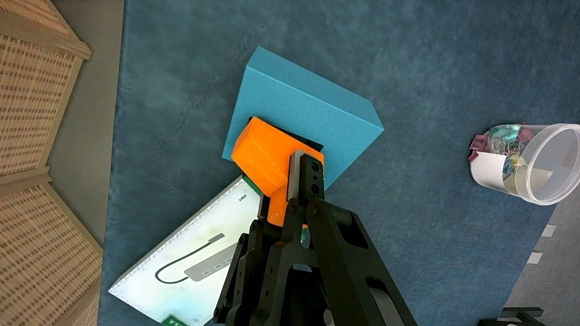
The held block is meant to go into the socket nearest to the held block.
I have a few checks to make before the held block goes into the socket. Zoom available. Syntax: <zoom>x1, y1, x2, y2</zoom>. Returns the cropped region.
<zoom>180, 80, 350, 250</zoom>
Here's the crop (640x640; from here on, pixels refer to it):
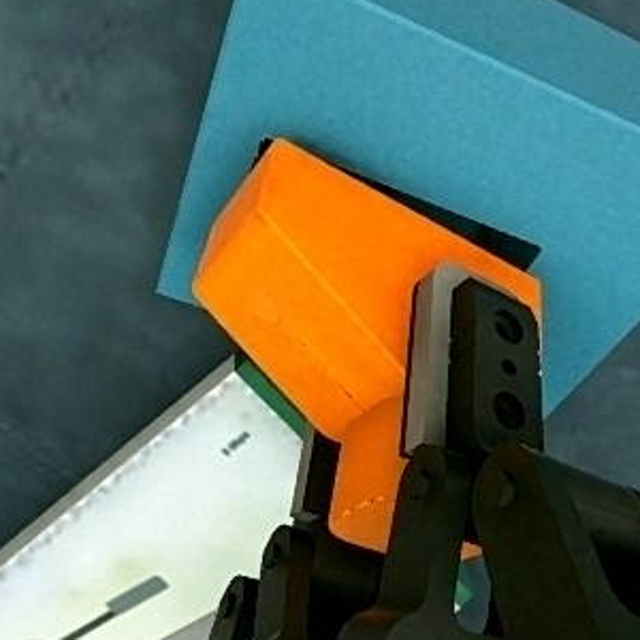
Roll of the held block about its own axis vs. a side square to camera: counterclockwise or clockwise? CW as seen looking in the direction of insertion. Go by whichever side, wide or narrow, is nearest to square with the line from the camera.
clockwise
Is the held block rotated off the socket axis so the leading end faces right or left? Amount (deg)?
right, 1.2°
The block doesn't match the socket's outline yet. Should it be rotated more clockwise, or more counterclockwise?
It should be rotated more counterclockwise.
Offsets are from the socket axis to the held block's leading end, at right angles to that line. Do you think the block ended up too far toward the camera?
Yes
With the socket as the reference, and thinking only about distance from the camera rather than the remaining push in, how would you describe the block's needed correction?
Further from the camera
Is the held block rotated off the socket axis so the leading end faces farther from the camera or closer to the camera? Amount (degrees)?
closer, 9.3°
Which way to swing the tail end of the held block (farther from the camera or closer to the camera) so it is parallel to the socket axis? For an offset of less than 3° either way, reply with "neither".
closer
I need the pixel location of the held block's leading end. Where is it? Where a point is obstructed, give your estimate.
(380,253)
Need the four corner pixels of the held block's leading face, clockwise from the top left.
(277,133), (542,281), (455,341), (212,224)
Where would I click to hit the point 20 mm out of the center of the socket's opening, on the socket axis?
(372,309)
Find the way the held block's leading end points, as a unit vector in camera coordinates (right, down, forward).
[0.10, -0.80, 0.59]
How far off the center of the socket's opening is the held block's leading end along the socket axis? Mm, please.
10.1 mm
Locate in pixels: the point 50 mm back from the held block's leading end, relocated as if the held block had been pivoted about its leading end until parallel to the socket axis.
(353,449)
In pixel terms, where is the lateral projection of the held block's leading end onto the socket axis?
(376,277)
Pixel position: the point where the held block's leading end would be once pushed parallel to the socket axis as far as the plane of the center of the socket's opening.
(384,224)
